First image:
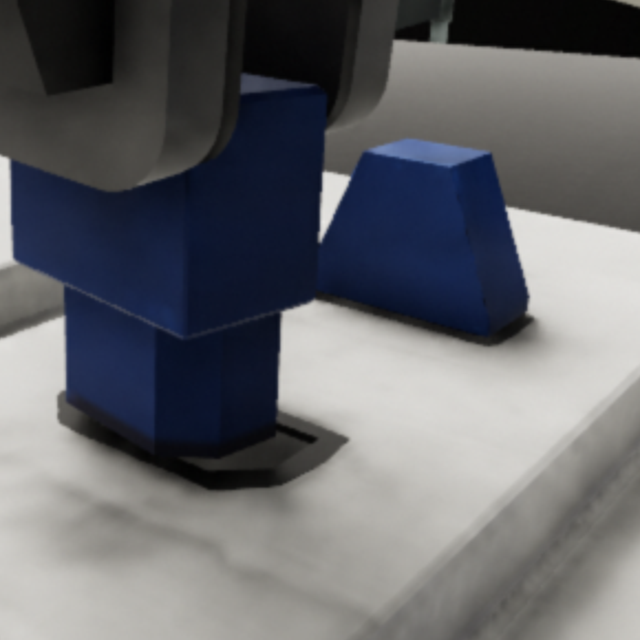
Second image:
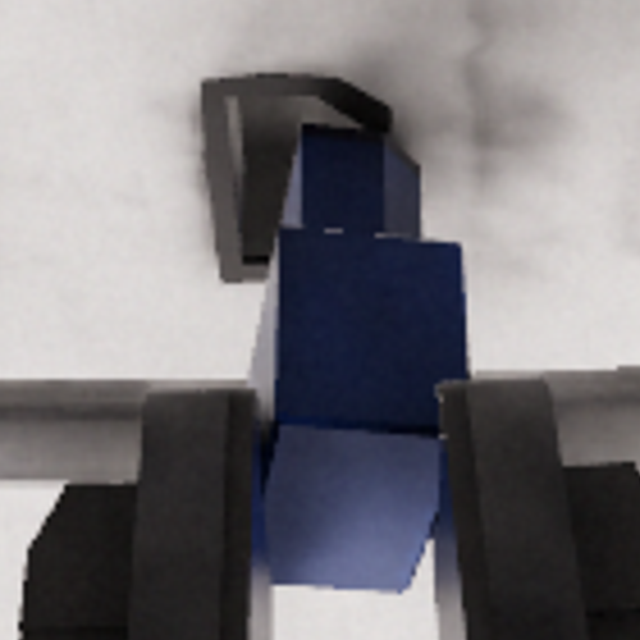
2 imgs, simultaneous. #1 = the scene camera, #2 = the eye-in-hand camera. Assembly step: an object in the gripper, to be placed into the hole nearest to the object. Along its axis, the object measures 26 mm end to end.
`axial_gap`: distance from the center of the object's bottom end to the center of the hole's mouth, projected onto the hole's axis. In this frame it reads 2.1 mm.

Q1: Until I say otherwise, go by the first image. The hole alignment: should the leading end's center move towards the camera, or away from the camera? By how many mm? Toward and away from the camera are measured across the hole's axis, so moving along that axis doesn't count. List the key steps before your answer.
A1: The first image: leading end at [155, 411], hole at [188, 423]
The second image: leading end at [345, 209], hole at [299, 183]
Let g be the gap along the axis, d the offset away from the first image's camera, and s the offset to the right in the first image
s ≈ -2.6 mm
In the first image it looks 0.9 mm out along the axis: 0.89 g + 0.45 d + 0.01 s = 0.9
In the second image it looks 3.3 mm across the axis (right is positive): -0.74 d - 0.68 s = 3.3
Solving: g = 2.1 mm, d = -2.1 mm
So: Away, 2.1 mm
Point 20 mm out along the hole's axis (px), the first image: [194, 177]
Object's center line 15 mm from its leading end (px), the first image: [157, 222]
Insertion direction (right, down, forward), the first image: [-0.03, 0.95, 0.30]
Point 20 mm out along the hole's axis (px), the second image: [298, 410]
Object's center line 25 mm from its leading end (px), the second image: [346, 507]
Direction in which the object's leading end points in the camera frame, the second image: [0.02, -0.74, 0.67]
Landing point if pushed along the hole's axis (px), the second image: [344, 188]
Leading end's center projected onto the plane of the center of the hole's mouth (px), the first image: [154, 435]
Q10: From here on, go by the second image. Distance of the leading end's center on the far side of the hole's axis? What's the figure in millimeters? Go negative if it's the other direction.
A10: 0.6
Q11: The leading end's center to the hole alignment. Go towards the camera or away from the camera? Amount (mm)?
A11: Towards, 0.6 mm
